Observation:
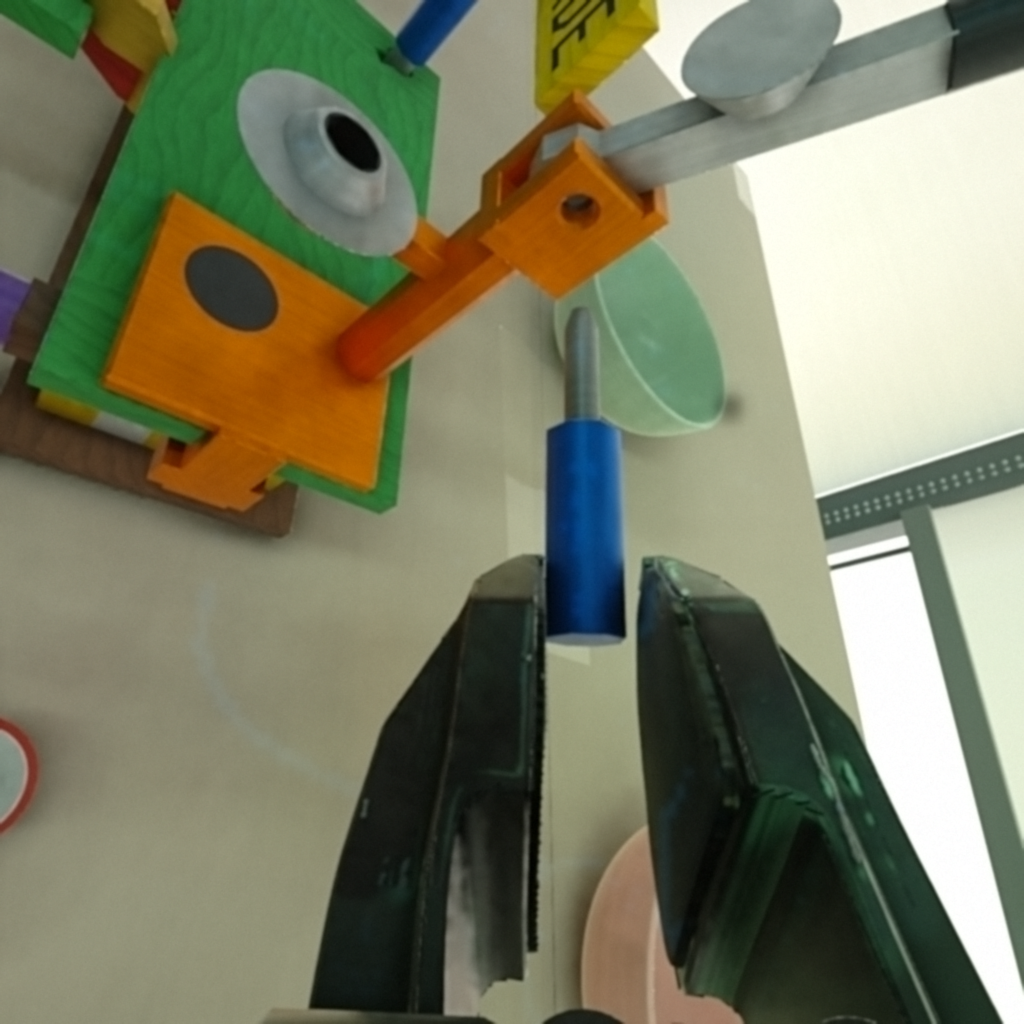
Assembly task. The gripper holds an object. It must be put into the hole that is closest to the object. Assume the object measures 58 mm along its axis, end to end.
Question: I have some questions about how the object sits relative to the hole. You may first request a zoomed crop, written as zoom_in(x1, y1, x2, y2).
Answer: zoom_in(380, 130, 730, 480)
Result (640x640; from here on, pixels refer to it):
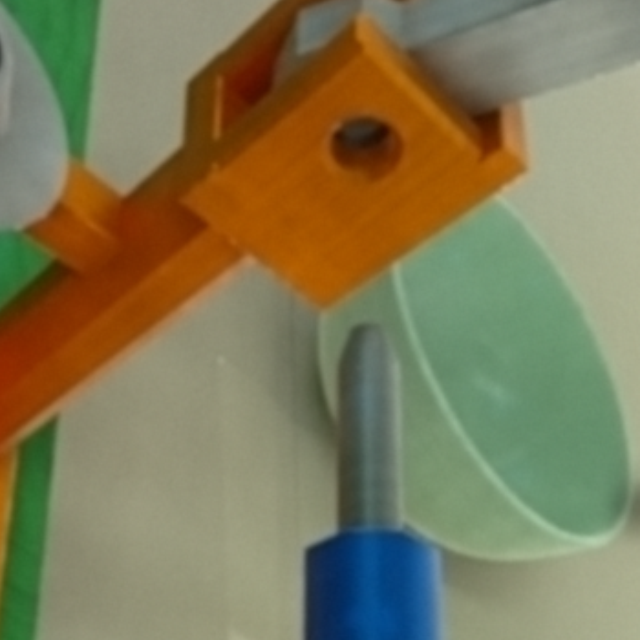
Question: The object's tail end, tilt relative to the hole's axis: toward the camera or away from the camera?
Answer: away
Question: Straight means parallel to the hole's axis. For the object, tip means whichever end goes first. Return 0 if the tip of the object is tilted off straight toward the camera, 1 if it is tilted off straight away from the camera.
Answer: 0
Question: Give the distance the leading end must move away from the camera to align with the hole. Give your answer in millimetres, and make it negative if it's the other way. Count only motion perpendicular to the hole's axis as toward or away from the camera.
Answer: -5.3
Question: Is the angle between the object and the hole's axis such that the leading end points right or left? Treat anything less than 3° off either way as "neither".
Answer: neither
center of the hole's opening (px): [362, 149]
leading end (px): [366, 332]
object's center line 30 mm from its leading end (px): [370, 615]
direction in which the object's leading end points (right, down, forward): [0.02, -0.94, 0.33]
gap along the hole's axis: 18.8 mm
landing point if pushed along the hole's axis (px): [364, 192]
